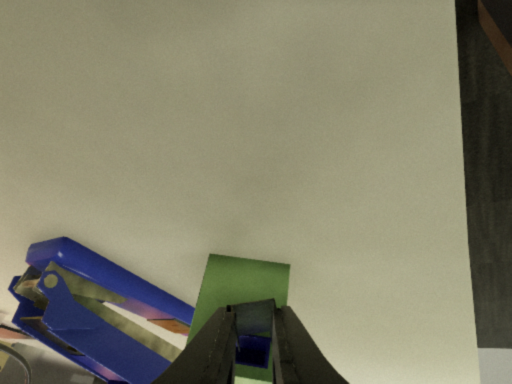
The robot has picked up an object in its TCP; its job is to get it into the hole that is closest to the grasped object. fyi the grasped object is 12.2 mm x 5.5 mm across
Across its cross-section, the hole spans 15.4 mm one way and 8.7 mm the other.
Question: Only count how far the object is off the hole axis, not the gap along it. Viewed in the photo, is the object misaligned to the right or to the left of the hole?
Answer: Right

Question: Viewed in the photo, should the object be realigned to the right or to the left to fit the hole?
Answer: Left

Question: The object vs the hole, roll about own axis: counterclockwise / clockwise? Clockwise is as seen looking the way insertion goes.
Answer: Counterclockwise

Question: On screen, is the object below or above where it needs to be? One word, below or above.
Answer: above

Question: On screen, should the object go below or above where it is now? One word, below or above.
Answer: below

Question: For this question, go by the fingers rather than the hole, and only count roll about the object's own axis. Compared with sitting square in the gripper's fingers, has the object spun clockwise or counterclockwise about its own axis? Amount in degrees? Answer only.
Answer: Counterclockwise, 10 deg
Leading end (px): (255,340)
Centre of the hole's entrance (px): (244,348)
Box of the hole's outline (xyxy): [220, 332, 267, 365]
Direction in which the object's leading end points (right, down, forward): [0.01, 0.60, 0.80]

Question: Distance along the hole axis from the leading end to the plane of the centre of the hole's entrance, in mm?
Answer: Can't tell exactly from nearly end-on: probably 0 to 5 mm. A look from the side would help.
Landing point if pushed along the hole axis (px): (255,342)
